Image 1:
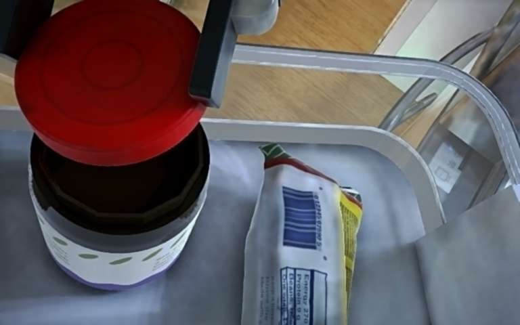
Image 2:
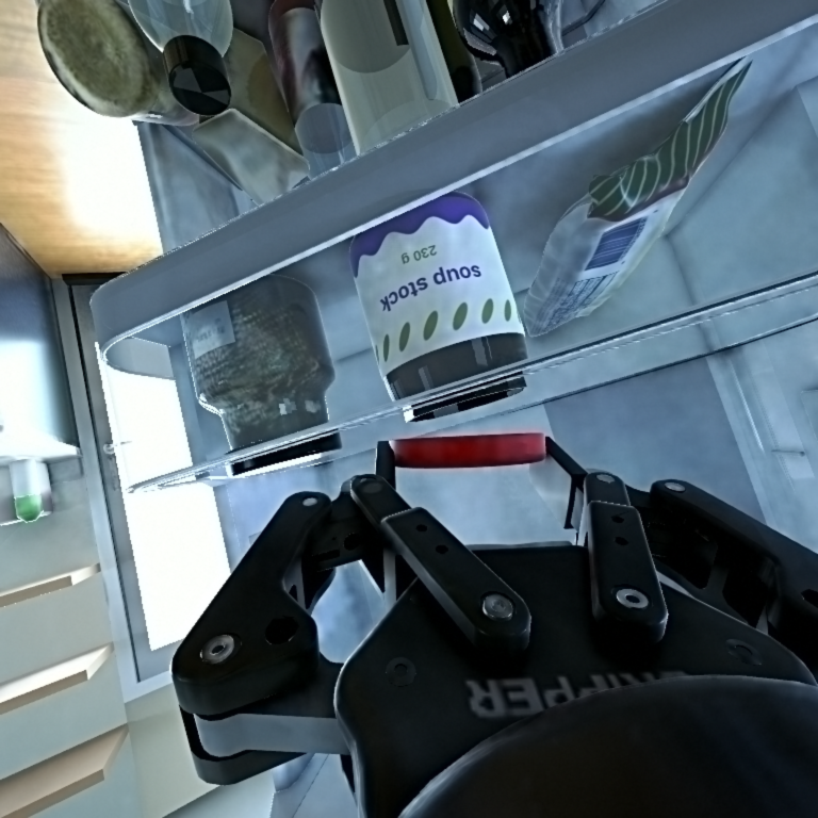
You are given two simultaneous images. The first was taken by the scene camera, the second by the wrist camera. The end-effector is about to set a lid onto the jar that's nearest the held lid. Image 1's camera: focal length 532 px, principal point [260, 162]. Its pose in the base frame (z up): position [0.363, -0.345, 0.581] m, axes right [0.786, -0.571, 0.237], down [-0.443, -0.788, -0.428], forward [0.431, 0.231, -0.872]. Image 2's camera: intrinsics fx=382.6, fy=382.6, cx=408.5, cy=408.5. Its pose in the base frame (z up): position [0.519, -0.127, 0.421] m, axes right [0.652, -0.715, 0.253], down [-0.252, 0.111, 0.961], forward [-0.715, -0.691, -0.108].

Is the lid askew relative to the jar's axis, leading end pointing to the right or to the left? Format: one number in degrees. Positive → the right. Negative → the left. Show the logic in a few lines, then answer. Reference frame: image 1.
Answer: Leading end at [119, 83]
10 mm back along its center line: [113, 66]
If it were straight, that would be at [119, 66]
The difference has a component of 6.5 px to the left
At about 3.16 px/mm, that's 6.5 / 3.16 = 2.1 mm
Its back end leans asin(2.1 / 10) = 12° that way, so its leading end points to the right
Answer: 12
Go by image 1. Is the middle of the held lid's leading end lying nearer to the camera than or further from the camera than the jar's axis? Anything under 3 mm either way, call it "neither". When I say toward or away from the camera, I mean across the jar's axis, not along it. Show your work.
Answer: Image 1: leading end at [119, 83], jar at [124, 142]
Image 2: leading end at [464, 436], jar at [466, 406]
Let g be the gap along the axis, d the offset away from image 1's camera, and s the offset to the right in image 1
s ≈ -2.0 mm
In image 1 it looks 20.2 mm out along the axis: 0.46 g + 0.89 d + 0.01 s = 20.2
In image 2 it looks 11.9 mm out along the axis: 1.0 g - 0.07 d - 0.01 s = 11.9
Solving: g = 13.0 mm, d = 16.0 mm
Answer: further
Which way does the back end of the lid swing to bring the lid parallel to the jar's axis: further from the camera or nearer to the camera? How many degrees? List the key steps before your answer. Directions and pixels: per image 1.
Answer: Leading end at [119, 83]
10 mm back along its center line: [113, 66]
If it were straight, that would be at [119, 66]
The difference has a component of 0.8 px further from the camera
At about 2.52 px/mm, that's 0.8 / 2.52 = 0.3 mm
Its back end leans asin(0.3 / 10) = 2° that way, so its leading end points nearer to the camera
Answer: 2° nearer
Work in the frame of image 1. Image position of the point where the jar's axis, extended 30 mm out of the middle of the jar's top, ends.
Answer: [125, 97]
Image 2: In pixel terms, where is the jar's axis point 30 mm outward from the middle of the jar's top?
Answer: [483, 469]
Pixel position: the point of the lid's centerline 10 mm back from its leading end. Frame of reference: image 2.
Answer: [465, 460]
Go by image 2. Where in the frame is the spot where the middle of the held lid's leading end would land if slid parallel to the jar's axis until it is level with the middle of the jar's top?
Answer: [456, 406]
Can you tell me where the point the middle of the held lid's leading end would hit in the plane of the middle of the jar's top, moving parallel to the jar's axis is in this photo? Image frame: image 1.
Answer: [119, 103]
